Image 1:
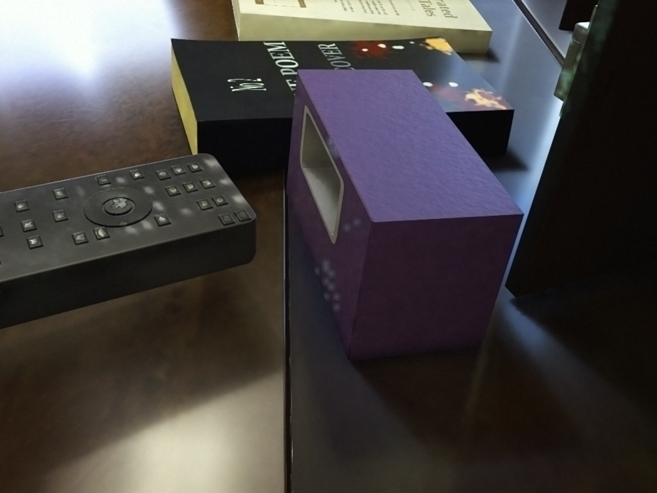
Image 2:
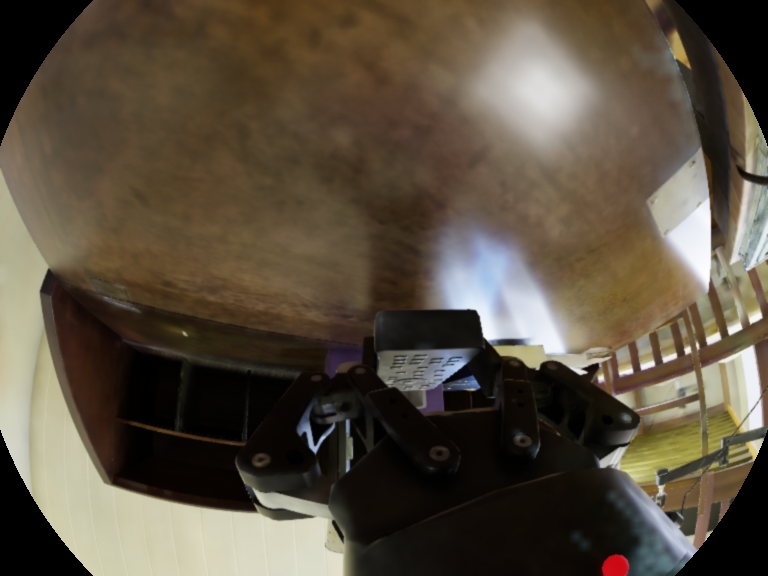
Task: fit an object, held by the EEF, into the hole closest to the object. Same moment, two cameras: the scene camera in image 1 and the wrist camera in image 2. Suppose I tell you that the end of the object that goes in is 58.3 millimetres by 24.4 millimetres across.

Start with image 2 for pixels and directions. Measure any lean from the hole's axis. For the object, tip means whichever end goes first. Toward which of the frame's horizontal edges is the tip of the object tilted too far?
Toward the bottom edge
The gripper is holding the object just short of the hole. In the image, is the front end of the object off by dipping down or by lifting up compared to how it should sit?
down
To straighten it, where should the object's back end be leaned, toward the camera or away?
It should be leaned away from the camera.
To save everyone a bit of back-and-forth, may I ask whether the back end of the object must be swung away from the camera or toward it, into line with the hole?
Away
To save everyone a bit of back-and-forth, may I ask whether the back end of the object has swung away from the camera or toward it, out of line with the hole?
Toward
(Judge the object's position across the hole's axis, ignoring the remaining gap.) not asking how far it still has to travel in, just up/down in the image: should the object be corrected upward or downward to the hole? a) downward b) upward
a
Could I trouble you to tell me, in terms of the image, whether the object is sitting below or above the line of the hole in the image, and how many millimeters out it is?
Above, 12.4 mm
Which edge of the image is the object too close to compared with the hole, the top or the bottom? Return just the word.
top
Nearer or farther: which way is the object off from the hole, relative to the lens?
Nearer
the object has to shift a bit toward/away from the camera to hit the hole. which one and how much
away, 2.7 mm
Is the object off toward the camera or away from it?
toward
